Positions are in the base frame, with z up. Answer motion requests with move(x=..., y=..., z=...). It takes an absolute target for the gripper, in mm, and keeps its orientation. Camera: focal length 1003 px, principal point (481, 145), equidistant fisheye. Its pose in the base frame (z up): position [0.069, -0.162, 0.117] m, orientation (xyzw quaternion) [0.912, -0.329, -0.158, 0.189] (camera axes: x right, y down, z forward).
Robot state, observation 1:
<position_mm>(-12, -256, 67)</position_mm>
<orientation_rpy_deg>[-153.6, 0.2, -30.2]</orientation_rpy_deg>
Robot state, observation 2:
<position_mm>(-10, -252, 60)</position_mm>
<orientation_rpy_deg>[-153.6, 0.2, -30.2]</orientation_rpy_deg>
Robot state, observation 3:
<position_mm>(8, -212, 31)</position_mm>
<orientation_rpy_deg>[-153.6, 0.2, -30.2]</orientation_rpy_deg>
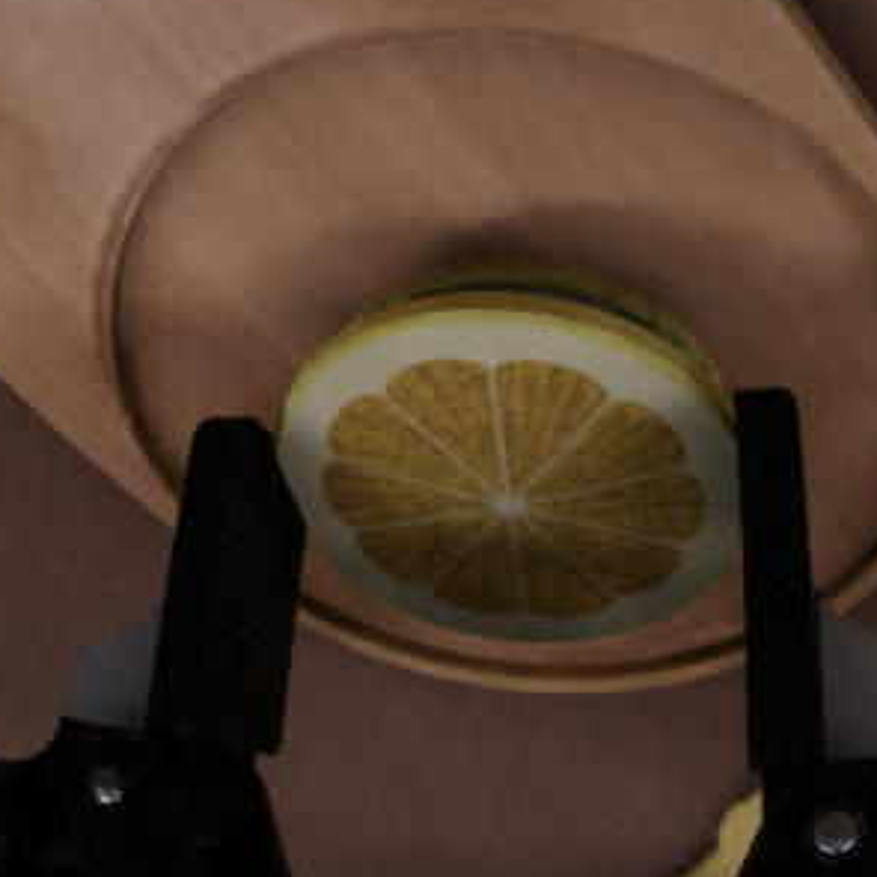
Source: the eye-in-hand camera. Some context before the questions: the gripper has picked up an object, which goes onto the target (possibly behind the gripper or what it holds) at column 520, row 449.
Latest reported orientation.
[-153.6, 0.2, -30.2]
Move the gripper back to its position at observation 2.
move(x=-10, y=-252, z=60)
